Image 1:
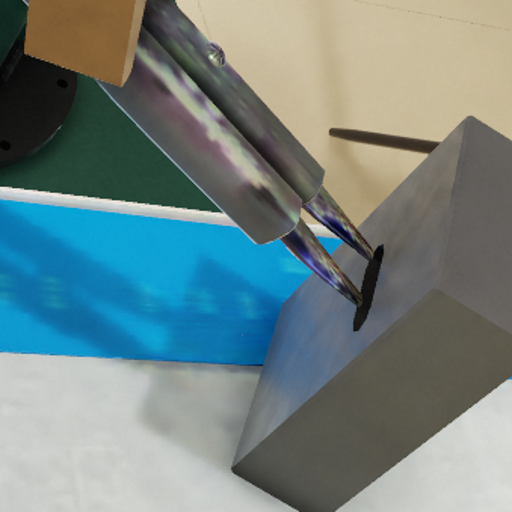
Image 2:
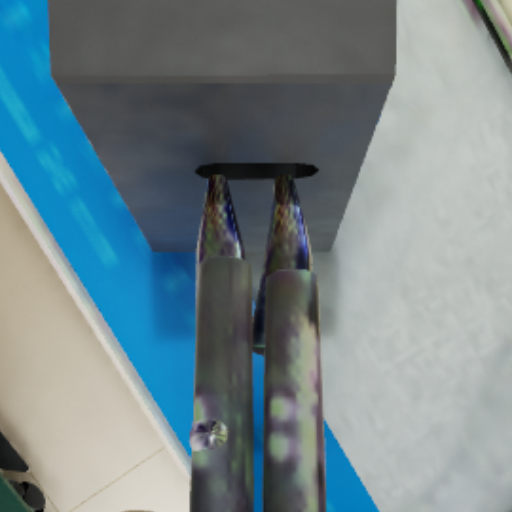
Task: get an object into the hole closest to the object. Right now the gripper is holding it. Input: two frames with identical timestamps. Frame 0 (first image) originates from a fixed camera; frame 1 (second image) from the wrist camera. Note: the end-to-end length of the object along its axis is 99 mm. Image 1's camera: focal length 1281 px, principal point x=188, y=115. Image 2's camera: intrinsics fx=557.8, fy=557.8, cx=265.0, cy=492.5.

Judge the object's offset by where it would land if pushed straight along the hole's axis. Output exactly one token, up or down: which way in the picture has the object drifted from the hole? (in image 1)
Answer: up

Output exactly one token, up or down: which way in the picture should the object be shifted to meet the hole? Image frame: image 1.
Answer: down

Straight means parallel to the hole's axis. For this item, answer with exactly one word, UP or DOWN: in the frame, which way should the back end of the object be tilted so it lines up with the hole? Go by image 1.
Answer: DOWN

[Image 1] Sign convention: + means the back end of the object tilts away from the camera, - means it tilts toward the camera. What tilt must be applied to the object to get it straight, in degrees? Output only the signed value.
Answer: +13

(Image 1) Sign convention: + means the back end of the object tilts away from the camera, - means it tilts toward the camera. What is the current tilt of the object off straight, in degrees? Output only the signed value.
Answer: -13

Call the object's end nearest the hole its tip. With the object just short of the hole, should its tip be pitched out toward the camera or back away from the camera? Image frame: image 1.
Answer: Out toward the camera
